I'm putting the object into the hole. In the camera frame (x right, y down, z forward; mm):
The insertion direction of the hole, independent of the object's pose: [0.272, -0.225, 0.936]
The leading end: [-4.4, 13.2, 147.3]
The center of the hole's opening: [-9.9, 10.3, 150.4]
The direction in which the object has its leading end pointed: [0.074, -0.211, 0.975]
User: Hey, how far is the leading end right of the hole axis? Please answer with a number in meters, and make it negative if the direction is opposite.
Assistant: +0.0063
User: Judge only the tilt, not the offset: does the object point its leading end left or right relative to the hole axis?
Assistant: Left
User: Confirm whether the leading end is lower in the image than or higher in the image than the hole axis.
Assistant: Lower
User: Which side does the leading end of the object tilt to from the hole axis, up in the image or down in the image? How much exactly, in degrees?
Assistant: Down, 1°
